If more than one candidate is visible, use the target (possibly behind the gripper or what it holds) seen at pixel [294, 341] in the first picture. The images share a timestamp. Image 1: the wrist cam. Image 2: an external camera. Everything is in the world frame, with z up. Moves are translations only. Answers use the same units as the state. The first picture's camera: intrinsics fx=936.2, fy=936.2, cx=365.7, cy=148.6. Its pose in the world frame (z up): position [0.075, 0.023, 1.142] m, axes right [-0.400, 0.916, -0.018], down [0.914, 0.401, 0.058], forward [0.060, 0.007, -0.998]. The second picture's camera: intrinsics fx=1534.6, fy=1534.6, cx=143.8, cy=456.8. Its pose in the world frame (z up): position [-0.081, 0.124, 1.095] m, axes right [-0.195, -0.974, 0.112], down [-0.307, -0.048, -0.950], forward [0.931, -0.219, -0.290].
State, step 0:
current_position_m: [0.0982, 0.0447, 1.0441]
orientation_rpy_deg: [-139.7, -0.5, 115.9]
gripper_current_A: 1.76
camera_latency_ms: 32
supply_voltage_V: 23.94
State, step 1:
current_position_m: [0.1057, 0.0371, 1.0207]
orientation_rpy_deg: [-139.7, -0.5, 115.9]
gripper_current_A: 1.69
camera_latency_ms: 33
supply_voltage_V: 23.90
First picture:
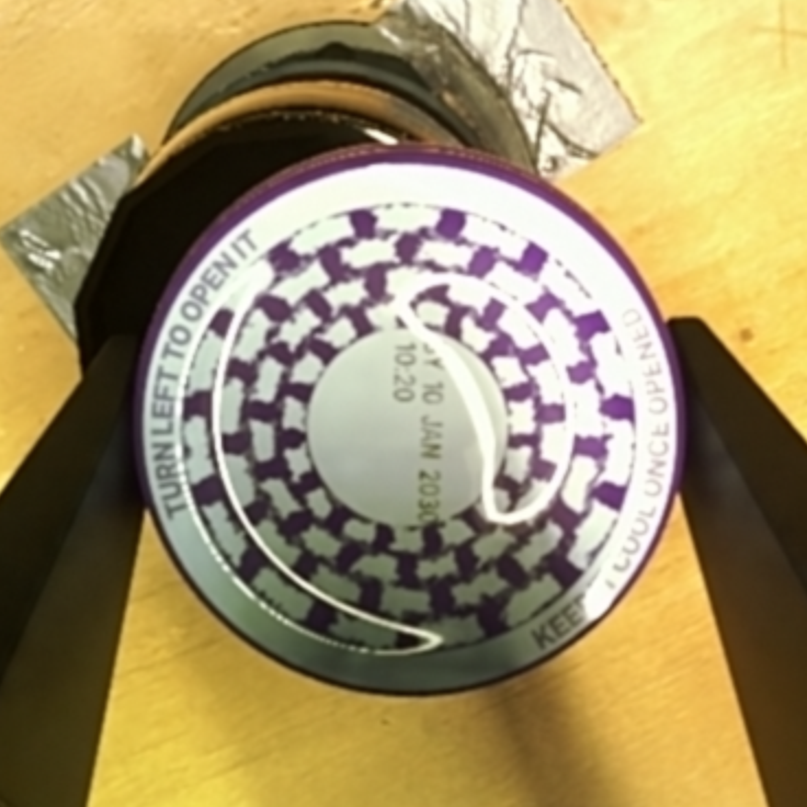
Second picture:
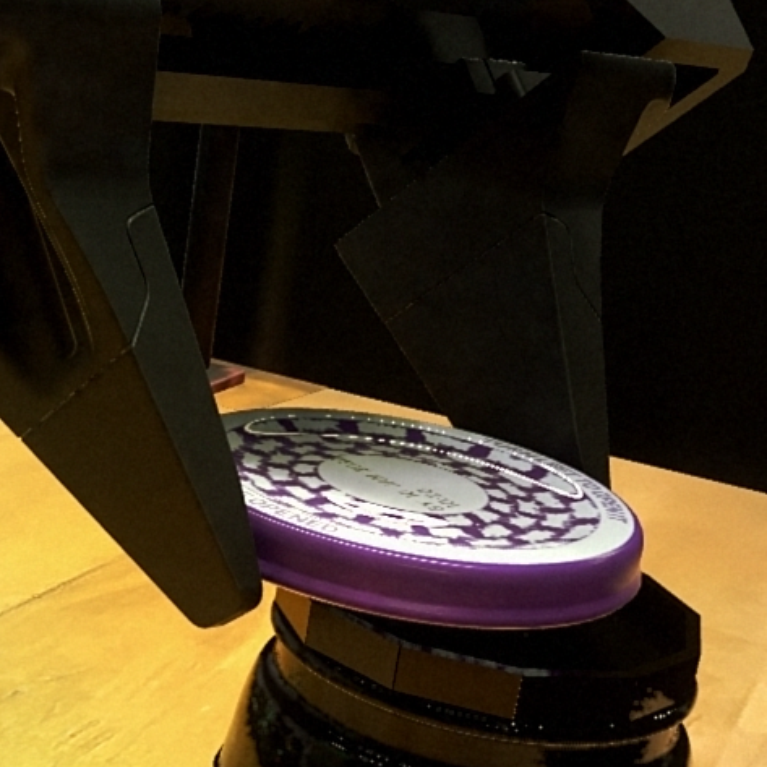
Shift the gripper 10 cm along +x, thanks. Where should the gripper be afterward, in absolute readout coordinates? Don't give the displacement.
[0.2057, 0.0371, 1.0207]

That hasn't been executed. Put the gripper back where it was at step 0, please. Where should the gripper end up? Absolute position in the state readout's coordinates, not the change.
[0.0982, 0.0447, 1.0441]

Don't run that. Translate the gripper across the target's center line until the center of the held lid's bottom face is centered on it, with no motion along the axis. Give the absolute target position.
[0.1058, 0.0209, 1.0207]
